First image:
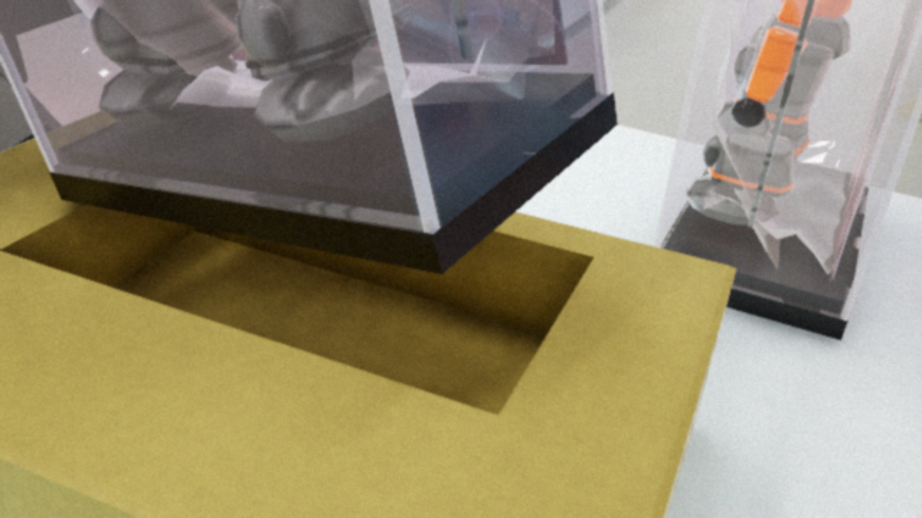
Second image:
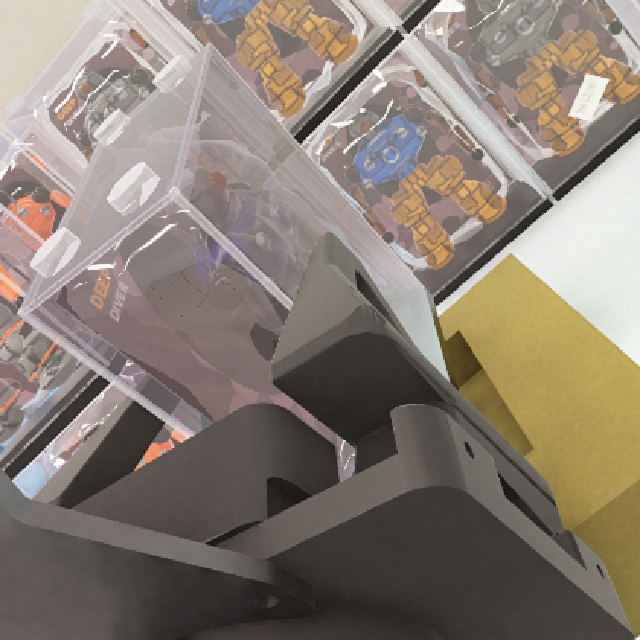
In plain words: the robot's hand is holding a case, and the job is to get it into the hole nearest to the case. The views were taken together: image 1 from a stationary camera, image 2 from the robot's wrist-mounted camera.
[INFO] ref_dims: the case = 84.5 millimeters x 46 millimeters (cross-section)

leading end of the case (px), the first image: (321,164)
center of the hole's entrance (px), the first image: (309,253)
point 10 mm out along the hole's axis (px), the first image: (308,199)
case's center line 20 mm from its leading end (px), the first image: (286,45)
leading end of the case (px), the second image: (393,411)
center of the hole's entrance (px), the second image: (434,425)
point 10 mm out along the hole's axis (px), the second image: (414,405)
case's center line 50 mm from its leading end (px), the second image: (296,319)
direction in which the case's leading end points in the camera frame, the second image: [0.63, 0.60, 0.49]
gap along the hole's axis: 13.7 mm
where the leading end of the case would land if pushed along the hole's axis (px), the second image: (422,437)
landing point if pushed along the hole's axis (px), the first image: (321,237)
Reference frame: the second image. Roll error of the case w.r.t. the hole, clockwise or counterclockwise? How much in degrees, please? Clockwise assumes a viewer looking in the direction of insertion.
clockwise, 12°
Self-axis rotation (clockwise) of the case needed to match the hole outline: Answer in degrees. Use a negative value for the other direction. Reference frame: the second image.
-12
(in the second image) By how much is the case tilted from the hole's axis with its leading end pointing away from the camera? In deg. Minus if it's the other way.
15
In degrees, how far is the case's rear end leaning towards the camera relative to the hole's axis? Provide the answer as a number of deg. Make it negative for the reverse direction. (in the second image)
15
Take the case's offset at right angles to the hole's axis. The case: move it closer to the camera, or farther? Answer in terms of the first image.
Closer
